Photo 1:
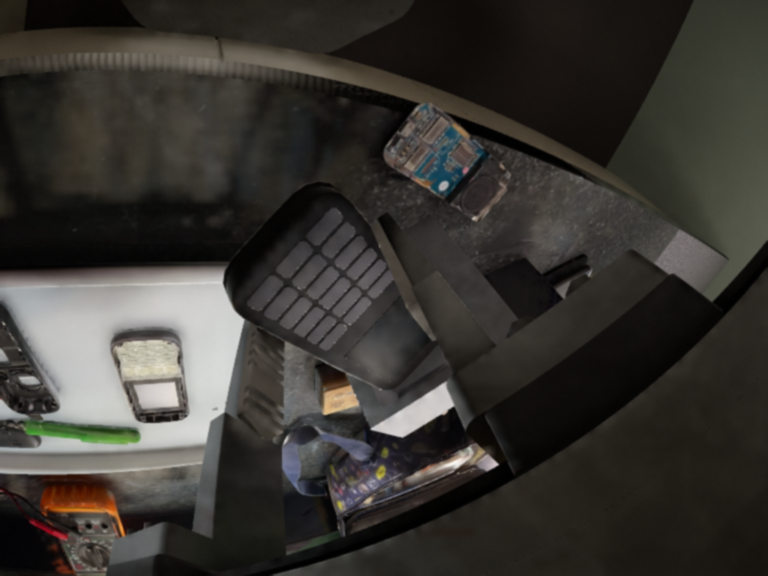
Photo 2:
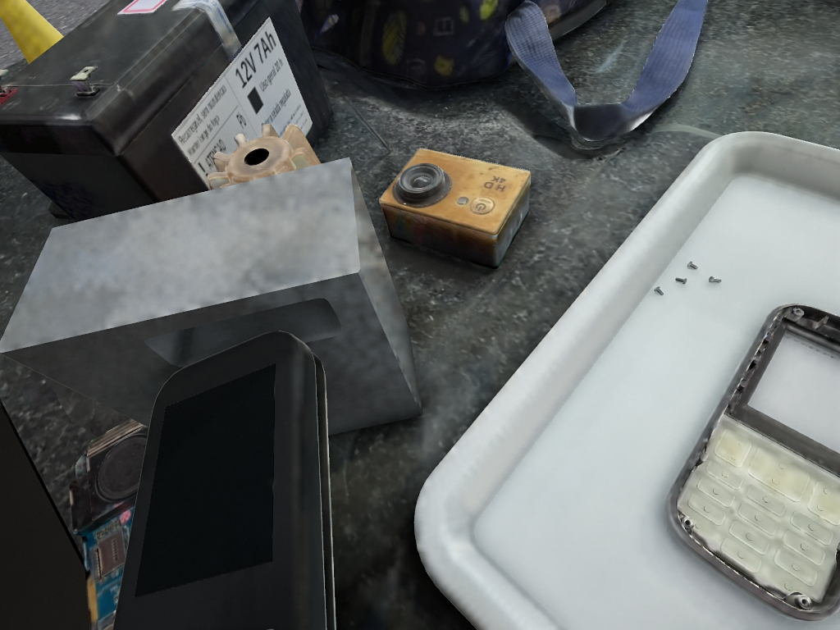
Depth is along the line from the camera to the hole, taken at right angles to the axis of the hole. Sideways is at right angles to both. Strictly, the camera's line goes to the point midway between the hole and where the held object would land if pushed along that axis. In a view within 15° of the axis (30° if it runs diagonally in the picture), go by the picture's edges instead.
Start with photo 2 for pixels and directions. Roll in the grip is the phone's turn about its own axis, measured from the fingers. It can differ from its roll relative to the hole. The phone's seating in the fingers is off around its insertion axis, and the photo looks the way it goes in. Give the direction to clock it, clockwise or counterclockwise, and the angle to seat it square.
clockwise, 15.7°
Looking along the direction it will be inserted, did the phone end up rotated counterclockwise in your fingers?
Yes
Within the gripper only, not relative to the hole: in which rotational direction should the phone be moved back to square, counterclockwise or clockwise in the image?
Clockwise
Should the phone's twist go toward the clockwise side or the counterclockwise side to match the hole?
clockwise
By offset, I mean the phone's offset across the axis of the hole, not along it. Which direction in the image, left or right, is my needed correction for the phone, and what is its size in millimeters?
Right, 1 mm
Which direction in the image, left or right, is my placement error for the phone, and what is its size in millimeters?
Left, 1 mm
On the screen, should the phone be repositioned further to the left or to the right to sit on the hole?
It should be repositioned further to the right.
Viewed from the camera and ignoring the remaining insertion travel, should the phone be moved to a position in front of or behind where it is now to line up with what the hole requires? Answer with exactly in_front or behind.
in_front
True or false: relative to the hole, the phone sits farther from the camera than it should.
True
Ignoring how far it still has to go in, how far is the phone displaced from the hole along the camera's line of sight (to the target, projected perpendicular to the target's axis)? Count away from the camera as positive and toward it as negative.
+7 mm
